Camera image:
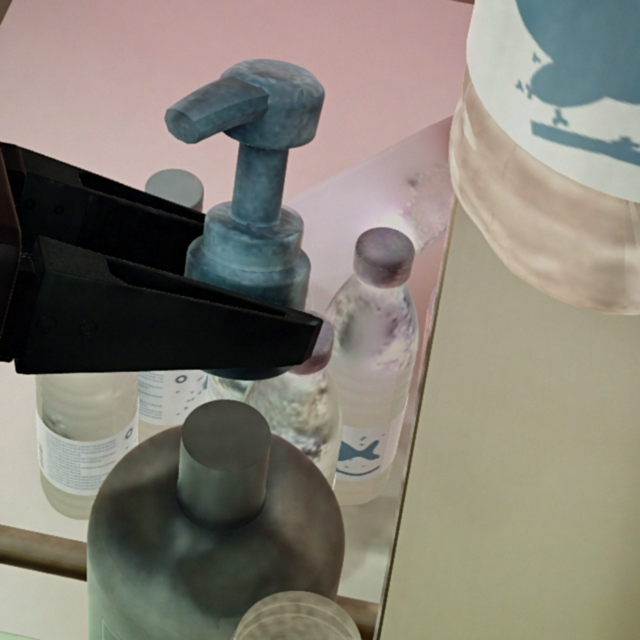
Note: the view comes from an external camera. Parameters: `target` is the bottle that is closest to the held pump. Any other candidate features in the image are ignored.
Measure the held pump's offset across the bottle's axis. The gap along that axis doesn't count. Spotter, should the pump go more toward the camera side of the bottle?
No
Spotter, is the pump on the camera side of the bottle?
Yes
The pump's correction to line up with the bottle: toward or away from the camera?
Away
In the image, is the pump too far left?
No
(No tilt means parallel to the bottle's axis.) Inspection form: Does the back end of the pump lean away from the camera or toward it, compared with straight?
The back end leans 22° away from the camera.
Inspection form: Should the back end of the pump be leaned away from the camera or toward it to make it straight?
The back end should be leaned 22° toward the camera.
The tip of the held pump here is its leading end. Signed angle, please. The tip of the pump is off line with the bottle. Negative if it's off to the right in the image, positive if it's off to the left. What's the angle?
2°
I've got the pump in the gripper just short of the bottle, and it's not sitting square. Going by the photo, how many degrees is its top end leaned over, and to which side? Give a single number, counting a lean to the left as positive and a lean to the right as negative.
-2°
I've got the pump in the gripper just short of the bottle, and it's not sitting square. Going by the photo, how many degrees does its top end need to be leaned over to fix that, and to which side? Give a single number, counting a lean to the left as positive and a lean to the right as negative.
2°
